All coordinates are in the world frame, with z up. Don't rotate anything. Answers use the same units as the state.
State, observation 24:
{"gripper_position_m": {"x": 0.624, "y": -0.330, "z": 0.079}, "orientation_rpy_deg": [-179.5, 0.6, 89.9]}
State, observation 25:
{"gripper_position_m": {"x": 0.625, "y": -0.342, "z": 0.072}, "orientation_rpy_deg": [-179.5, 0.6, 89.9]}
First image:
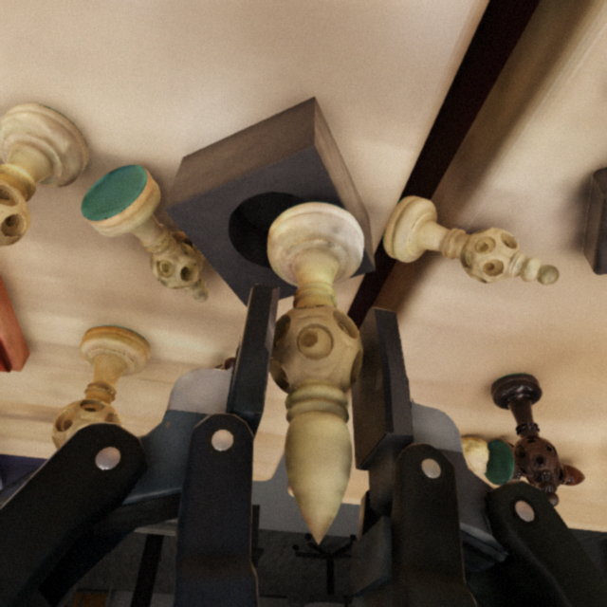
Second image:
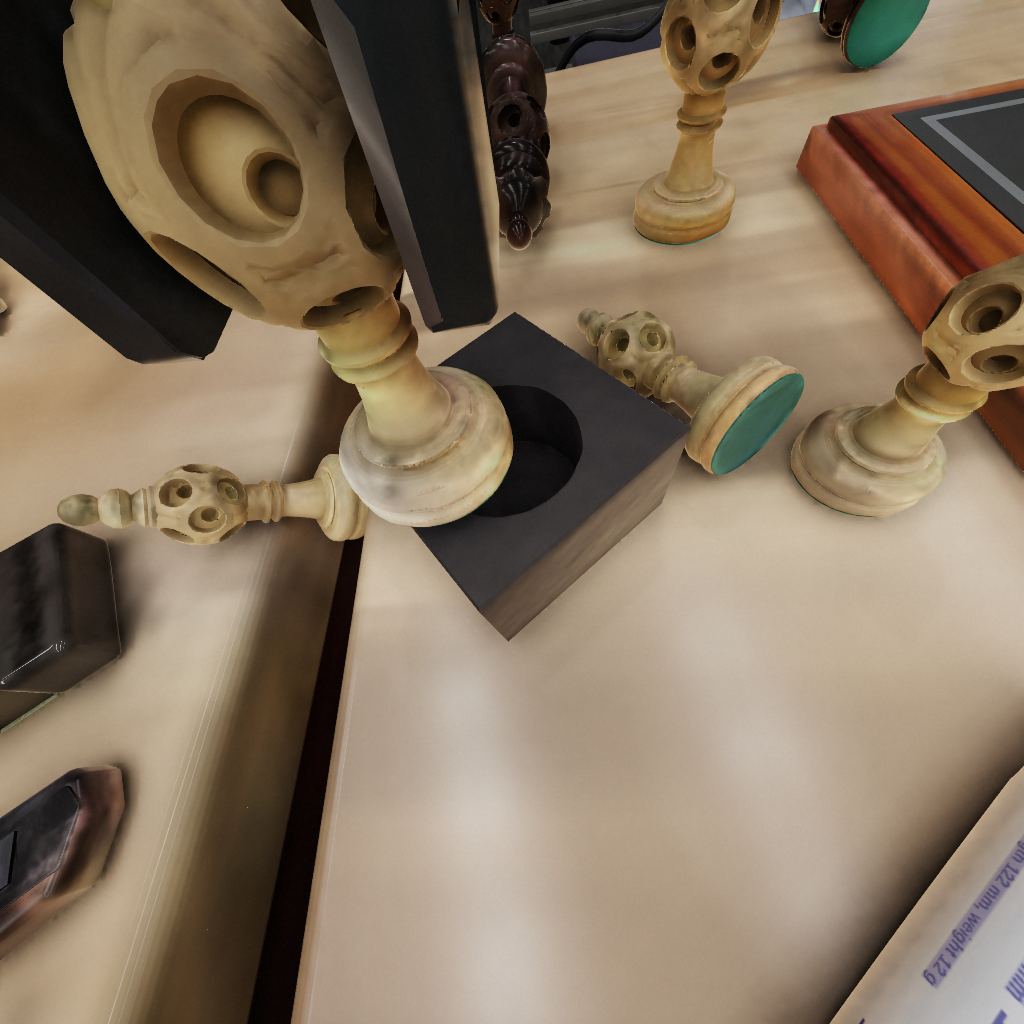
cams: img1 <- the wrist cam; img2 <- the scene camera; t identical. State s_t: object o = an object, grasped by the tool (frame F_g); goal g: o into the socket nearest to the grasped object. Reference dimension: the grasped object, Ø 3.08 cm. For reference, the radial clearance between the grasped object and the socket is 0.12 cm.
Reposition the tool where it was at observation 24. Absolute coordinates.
{"x": 0.624, "y": -0.330, "z": 0.079}
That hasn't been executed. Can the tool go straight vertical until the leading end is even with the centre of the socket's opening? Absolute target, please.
{"x": 0.625, "y": -0.342, "z": 0.066}
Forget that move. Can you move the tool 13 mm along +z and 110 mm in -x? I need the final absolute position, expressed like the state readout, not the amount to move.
{"x": 0.515, "y": -0.342, "z": 0.085}
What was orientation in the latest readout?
[-179.5, 0.6, 89.9]
